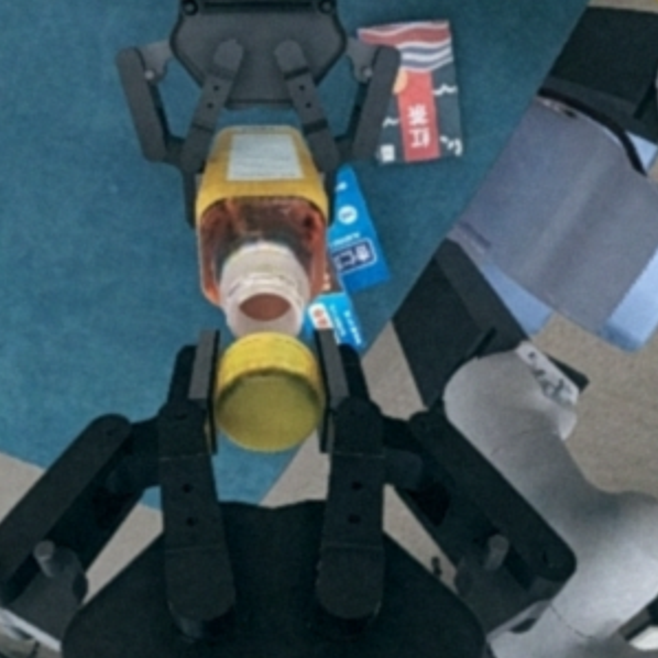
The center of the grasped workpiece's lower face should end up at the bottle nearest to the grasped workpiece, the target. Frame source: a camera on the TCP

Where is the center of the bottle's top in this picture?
(265, 321)

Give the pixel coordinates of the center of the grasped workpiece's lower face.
(267, 372)

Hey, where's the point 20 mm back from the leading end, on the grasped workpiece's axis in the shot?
(268, 414)

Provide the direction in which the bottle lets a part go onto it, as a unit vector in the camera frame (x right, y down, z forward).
[0.00, -0.57, 0.83]

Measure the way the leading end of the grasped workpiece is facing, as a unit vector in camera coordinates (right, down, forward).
[0.00, -0.57, 0.82]

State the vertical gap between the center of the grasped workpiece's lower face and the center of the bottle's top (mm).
19.8 mm

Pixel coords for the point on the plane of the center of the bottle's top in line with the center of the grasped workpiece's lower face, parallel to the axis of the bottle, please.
(266, 337)

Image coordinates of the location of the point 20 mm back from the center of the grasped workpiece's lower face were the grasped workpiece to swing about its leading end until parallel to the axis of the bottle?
(268, 413)

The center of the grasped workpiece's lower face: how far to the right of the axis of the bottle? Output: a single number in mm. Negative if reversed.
0.1

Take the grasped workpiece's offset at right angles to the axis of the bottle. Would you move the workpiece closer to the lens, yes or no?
Yes

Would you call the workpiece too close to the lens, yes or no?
No

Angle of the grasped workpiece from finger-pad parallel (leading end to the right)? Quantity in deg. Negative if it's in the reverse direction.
0.0

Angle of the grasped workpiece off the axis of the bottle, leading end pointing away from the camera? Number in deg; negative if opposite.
-0.6
